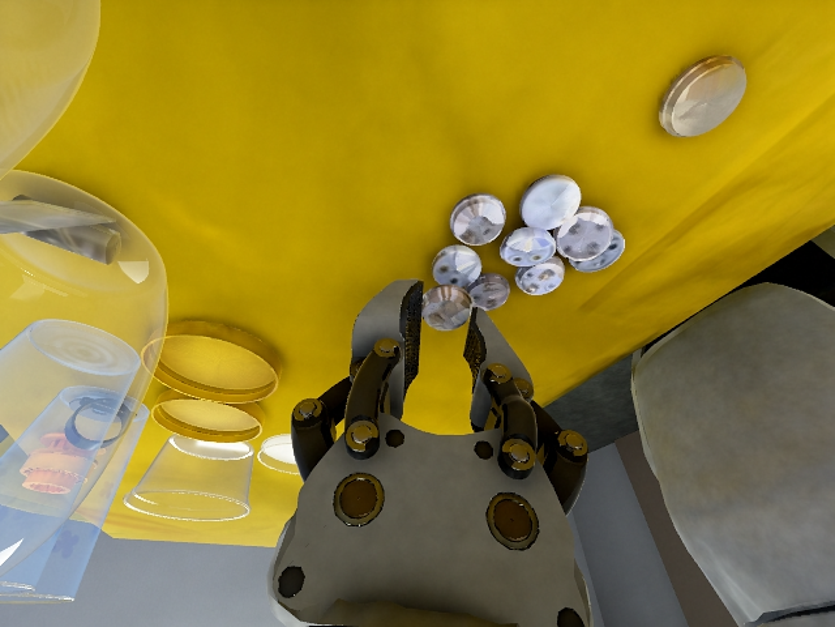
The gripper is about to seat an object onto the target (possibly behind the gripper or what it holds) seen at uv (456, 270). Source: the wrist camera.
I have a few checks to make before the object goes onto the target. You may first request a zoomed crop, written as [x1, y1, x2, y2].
[370, 250, 520, 400]
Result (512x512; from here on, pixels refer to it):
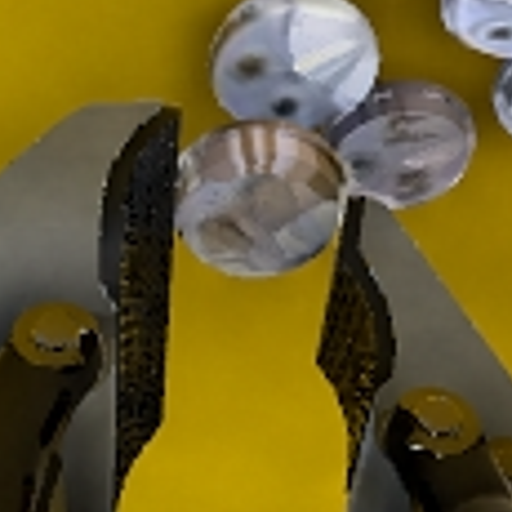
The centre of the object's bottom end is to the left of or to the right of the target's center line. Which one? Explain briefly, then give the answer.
Leading end at (256, 189), target at (294, 72)
Gap along the axis ≈ 18.0 mm
Pushed straight on, it lands at (247, 105)
Its miss has a component of 49.9 px left
Scale that way ≈ 6.51 px/mm
Offset = 49.9 / 6.51 = 7.7 mm
Answer: Left
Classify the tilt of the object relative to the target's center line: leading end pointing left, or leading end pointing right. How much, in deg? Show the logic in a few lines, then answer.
Leading end at (256, 189)
10 mm back along its center line: (261, 233)
If it were straight, that would be at (261, 240)
The difference has a component of 1.0 px right
At about 7.15 px/mm, that's 1.0 / 7.15 = 0.1 mm
Its tail end leans asin(0.1 / 10) = 1° that way, so its leading end points left
Answer: 1° left
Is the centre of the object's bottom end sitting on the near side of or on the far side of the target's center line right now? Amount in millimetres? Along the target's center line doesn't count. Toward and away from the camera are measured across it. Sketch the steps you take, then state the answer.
Leading end at (256, 189), target at (294, 72)
Gap along the axis ≈ 18.0 mm
Pushed straight on, it lands at (247, 105)
Its miss has a component of 27.2 px to the far side
Scale that way ≈ 4.82 px/mm
Offset = 27.2 / 4.82 = 5.6 mm
Answer: 5.6 mm to the far side
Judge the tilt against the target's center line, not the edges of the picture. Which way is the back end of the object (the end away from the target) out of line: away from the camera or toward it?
Toward it
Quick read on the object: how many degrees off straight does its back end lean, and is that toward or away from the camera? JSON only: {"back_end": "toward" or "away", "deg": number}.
{"back_end": "toward", "deg": 9}
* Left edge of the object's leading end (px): (168, 200)
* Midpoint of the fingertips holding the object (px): (255, 204)
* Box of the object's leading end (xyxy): [168, 116, 344, 255]
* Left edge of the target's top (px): (209, 83)
